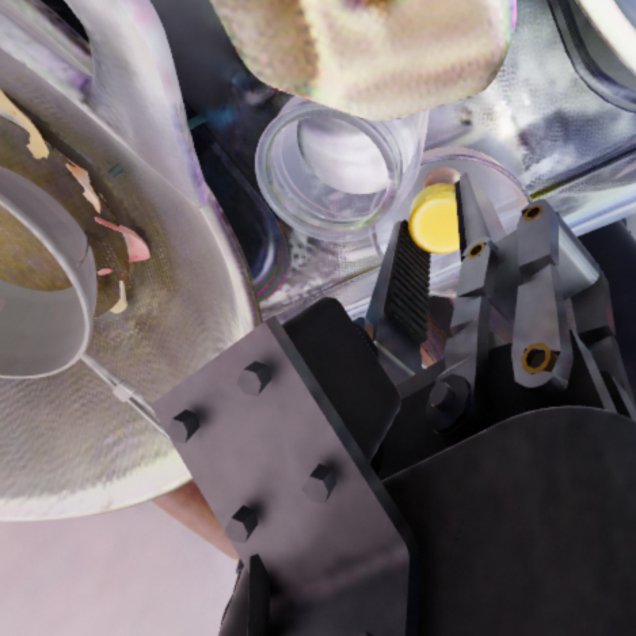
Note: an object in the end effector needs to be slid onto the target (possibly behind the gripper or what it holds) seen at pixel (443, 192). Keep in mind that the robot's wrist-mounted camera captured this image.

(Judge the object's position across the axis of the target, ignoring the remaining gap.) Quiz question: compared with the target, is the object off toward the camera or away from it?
Toward it

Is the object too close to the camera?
Yes.
